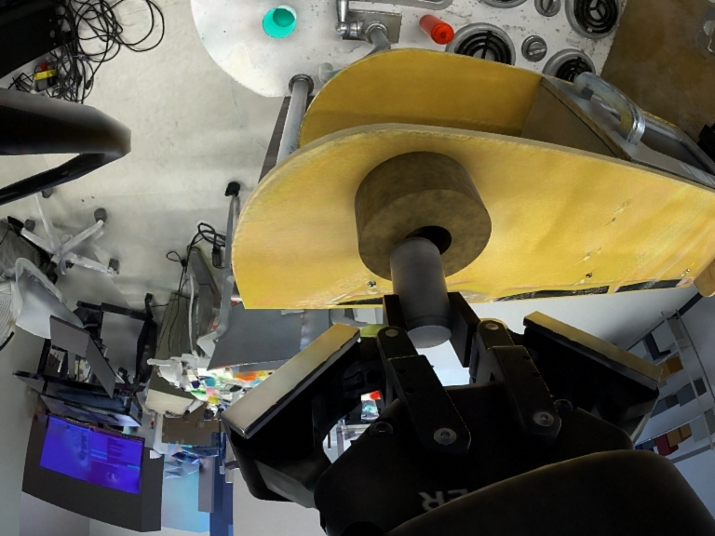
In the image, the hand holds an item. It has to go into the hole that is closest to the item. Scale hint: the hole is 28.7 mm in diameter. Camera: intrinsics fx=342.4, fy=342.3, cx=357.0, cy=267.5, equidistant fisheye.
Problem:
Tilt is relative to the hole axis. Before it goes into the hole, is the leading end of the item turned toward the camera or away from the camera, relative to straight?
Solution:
away
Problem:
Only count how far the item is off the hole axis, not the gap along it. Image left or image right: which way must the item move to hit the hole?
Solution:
Image right
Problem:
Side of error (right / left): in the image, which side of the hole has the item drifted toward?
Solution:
Left
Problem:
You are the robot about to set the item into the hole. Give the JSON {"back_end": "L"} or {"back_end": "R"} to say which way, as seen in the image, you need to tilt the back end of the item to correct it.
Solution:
{"back_end": "R"}
